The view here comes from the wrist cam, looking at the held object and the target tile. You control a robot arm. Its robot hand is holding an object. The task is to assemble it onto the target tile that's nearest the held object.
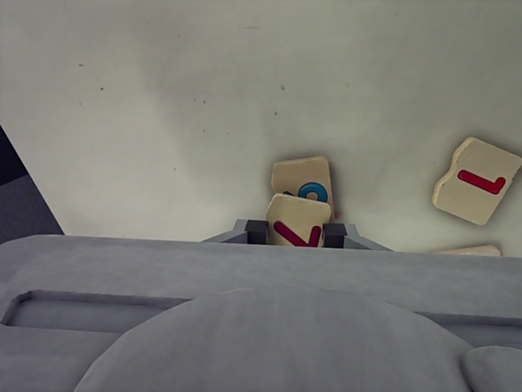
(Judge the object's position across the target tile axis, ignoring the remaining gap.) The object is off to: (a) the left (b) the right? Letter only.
a

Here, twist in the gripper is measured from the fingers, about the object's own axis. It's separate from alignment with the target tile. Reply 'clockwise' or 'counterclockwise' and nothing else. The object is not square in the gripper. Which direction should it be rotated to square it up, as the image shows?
counterclockwise

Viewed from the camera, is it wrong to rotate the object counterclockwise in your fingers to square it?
No

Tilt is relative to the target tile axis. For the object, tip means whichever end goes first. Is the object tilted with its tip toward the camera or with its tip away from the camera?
It's tilted 6° with its tip away from the camera.

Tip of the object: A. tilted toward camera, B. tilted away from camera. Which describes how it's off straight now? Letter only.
B

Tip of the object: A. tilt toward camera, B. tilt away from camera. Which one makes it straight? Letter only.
A

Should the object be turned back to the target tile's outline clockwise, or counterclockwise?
counterclockwise

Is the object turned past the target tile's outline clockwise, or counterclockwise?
clockwise

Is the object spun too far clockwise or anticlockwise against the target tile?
clockwise

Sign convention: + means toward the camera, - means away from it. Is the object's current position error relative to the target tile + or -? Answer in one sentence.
The error is -.

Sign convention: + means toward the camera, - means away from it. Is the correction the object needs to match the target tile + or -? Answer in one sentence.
The correction is +.
